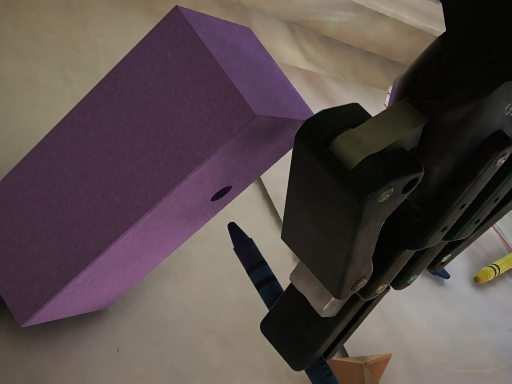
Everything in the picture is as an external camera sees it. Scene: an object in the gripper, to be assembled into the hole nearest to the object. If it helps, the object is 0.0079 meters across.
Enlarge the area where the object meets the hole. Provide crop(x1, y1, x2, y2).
crop(180, 180, 300, 300)
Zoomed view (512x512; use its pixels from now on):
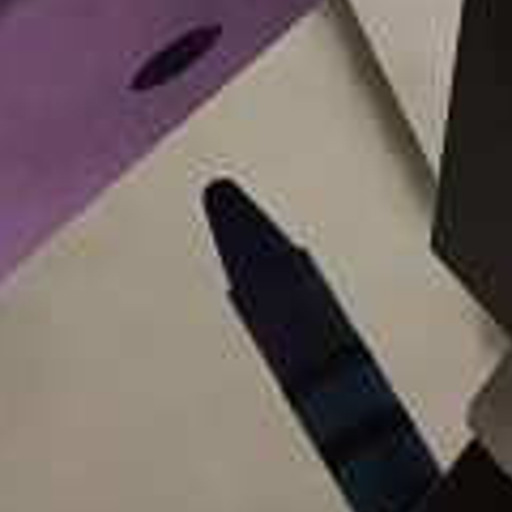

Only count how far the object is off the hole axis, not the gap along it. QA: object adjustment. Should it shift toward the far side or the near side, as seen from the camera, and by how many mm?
Near side, 8.4 mm

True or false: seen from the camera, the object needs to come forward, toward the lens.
True

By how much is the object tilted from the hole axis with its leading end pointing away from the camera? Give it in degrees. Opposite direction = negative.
3

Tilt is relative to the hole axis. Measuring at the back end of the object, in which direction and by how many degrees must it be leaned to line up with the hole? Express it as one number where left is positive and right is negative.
-4°

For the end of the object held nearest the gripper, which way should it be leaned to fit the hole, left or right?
right

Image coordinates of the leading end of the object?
[213, 182]

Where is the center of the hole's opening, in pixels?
[176, 58]

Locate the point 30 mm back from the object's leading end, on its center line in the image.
[395, 487]

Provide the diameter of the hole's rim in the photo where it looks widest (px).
111 px

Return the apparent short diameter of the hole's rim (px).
30 px

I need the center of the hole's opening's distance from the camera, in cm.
33.7 cm

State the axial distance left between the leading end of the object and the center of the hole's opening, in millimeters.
8.3 mm

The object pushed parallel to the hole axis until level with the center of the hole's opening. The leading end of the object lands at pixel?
[158, 103]
